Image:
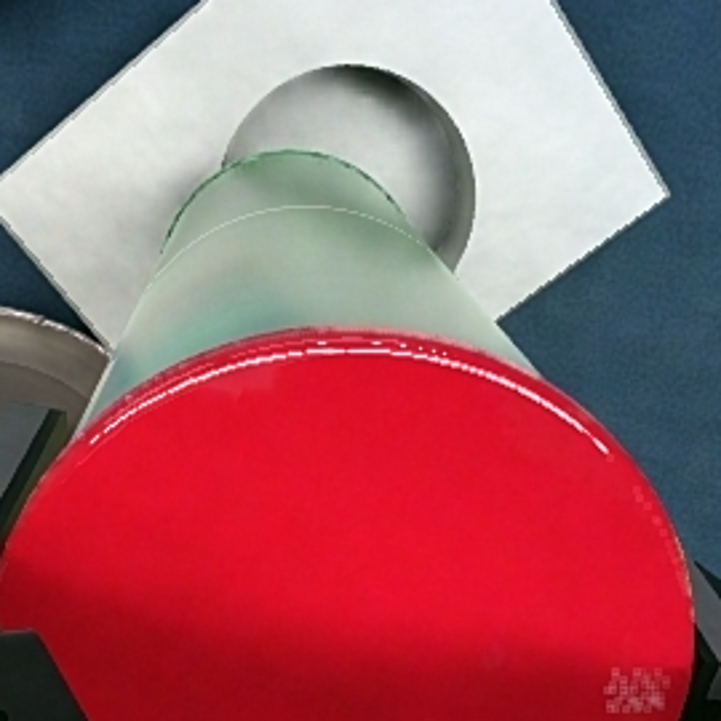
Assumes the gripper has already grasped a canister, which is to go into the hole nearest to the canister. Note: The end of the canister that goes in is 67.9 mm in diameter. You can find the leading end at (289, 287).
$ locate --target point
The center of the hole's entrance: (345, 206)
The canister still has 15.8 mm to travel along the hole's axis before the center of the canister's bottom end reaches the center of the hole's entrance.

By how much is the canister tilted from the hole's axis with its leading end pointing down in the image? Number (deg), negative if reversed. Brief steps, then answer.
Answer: Leading end at (289, 287)
50 mm back along its center line: (295, 332)
If it were straight, that would be at (295, 332)
The difference has a component of 0.1 px down in the image
At about 4.55 px/mm, that's 0.1 / 4.55 = 0.0 mm
Its back end leans asin(0.0 / 50) = 0° that way
So: 0
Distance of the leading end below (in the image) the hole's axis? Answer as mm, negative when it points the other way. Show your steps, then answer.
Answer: Leading end at (289, 287), hole at (345, 206)
Gap along the axis ≈ 15.8 mm
Pushed straight in, it lands at (288, 276)
Its miss has a component of 70.5 px down in the image
Scale that way ≈ 3.82 px/mm
Offset = 70.5 / 3.82 = 18.5 mm
So: +18.5
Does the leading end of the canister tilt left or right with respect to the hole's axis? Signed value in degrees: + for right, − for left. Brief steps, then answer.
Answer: Leading end at (289, 287)
50 mm back along its center line: (295, 332)
If it were straight, that would be at (295, 332)
The difference has a component of 0.1 px left
At about 4.58 px/mm, that's 0.1 / 4.58 = 0.0 mm
Its back end leans asin(0.0 / 50) = 0° that way
So: 0
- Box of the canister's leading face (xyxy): [158, 149, 420, 414]
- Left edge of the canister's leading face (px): (158, 288)
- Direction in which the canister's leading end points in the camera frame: [-0.01, -0.41, 0.91]
